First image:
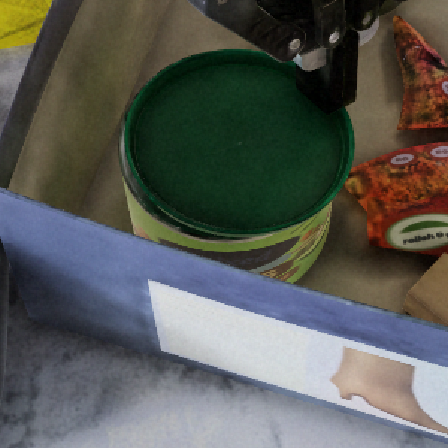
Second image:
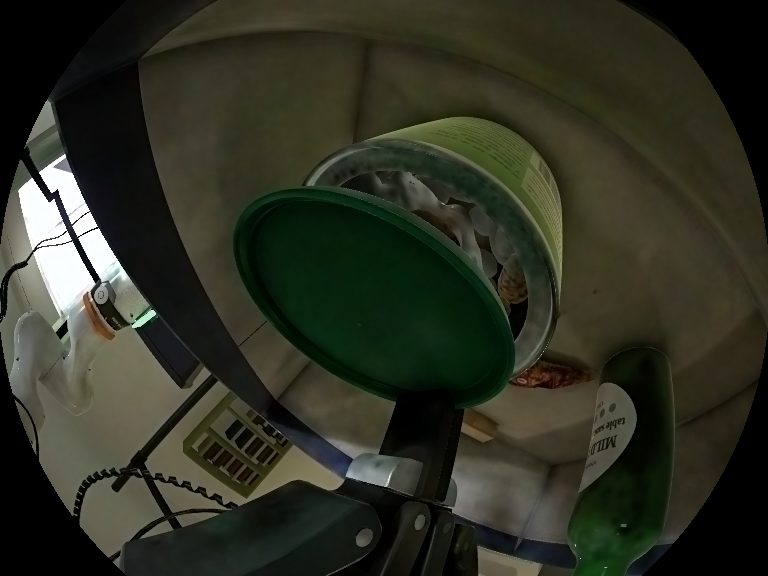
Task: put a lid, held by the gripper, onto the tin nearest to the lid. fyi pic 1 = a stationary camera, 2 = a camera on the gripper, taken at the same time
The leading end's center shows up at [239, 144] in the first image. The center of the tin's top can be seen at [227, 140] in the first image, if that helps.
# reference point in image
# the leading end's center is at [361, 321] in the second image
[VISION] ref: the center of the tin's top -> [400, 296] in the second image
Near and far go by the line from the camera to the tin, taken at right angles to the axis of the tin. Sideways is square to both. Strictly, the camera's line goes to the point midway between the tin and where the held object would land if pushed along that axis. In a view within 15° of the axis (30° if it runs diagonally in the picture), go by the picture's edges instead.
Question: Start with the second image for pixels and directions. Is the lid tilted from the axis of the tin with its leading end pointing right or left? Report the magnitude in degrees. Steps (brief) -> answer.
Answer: Leading end at [361, 321]
10 mm back along its center line: [344, 348]
If it were straight, that would be at [340, 345]
The difference has a component of 5.2 px right
At about 3.67 px/mm, that's 5.2 / 3.67 = 1.4 mm
Its back end leans asin(1.4 / 10) = 8° that way, so its leading end points left
=> left, 8°

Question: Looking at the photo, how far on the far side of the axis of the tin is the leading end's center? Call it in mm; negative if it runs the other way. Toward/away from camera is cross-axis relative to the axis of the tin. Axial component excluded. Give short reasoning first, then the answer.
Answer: The second image: leading end at [361, 321], tin at [400, 296]
The first image: leading end at [239, 144], tin at [227, 140]
Let g be the gap along the axis, d the offset away from the second image's camera, and s the offset to the right in the second image
s ≈ -4.0 mm
In the second image it looks 12.7 mm out along the axis: 0.79 g + 0.61 d + 0.02 s = 12.7
In the first image it looks -1.9 mm out along the axis: 0.49 g - 0.48 d + 0.73 s = -1.9
Solving: g = 10.0 mm, d = 8.0 mm
=> 8.0

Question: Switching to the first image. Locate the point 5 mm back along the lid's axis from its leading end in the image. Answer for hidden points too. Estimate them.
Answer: [240, 137]

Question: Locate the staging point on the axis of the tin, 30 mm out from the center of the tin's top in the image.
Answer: [226, 101]

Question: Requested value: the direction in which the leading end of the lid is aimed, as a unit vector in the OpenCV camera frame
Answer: [-0.09, 0.63, 0.77]

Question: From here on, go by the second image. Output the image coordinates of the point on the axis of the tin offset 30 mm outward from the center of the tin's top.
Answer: [334, 376]

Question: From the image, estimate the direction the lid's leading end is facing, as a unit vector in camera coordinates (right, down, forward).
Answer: [0.42, -0.68, 0.60]

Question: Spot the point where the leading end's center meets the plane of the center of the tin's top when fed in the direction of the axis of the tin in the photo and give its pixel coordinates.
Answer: [379, 300]

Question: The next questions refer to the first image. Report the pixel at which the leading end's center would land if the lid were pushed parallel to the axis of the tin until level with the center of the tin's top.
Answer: [240, 157]

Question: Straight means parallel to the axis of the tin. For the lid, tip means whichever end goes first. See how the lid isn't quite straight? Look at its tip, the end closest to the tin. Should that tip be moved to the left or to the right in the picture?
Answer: Right

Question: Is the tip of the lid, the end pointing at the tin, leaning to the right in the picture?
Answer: No

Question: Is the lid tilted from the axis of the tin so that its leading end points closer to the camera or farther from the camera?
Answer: closer

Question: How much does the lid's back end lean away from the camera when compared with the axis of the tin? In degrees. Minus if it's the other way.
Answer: 7

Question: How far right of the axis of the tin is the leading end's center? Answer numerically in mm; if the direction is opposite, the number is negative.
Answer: 4.5

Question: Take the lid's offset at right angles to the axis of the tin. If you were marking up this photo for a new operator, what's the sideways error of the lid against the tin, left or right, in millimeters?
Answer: Right, 4.5 mm

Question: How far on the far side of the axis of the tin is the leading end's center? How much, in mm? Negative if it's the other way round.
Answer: -7.7

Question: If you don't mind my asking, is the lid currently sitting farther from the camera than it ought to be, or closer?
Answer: closer
